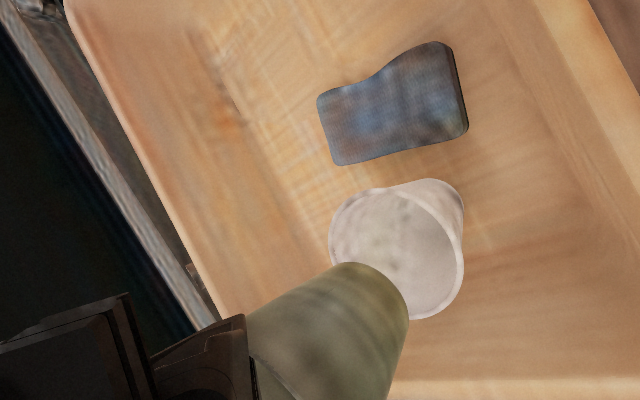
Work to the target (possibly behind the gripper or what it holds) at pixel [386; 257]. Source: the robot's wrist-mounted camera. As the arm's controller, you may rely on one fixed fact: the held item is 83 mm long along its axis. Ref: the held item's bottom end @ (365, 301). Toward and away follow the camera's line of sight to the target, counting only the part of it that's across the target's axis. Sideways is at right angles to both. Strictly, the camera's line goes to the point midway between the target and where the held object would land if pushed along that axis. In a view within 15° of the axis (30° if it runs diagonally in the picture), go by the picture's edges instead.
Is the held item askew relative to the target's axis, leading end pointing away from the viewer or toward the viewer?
toward
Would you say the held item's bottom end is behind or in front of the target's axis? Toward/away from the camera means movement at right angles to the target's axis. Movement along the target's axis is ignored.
behind
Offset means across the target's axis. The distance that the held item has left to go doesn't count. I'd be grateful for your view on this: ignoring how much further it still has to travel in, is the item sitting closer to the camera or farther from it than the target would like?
farther
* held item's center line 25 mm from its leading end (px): (342, 329)
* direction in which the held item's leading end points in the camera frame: [0.58, -0.33, 0.75]
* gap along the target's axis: 27.3 mm
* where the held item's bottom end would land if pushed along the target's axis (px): (384, 279)
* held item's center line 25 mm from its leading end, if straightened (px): (343, 328)
